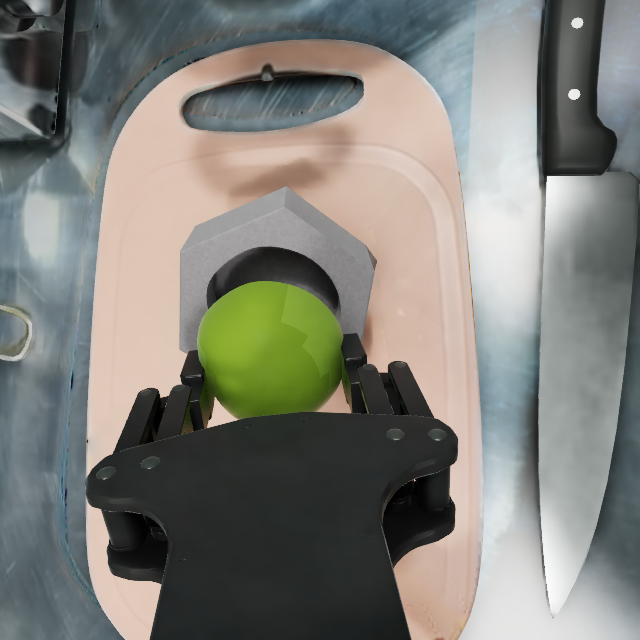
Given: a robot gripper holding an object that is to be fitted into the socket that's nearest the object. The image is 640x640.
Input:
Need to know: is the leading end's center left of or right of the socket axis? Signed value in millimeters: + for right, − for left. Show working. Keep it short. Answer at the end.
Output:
Leading end at (272, 350), socket at (273, 312)
Gap along the axis ≈ 24.3 mm
Pushed straight in, it lands at (275, 320)
Its miss has a component of 2.1 px right
Scale that way ≈ 2.45 px/mm
Offset = 2.1 / 2.45 = 0.9 mm
Answer: 0.9
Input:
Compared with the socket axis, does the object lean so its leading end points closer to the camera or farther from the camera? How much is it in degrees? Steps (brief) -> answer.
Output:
Leading end at (272, 350)
20 mm back along its center line: (269, 379)
If it were straight, that would be at (269, 380)
The difference has a component of 1.0 px closer to the camera
At about 2.5 px/mm, that's 1.0 / 2.5 = 0.4 mm
Its tail end leans asin(0.4 / 20) = 1° that way, so its leading end points farther from the camera
Answer: farther, 1°
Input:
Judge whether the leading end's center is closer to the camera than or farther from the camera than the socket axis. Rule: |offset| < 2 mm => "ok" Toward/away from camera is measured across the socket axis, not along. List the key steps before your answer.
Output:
Leading end at (272, 350), socket at (273, 312)
Gap along the axis ≈ 24.3 mm
Pushed straight in, it lands at (275, 320)
Its miss has a component of 8.1 px farther from the camera
Scale that way ≈ 2.18 px/mm
Offset = 8.1 / 2.18 = 3.7 mm
Answer: farther
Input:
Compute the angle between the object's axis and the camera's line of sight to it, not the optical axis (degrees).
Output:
29°
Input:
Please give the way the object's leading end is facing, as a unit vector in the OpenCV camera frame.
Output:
[-0.03, -0.43, 0.90]
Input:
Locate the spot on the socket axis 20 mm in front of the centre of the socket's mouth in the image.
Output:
(271, 336)
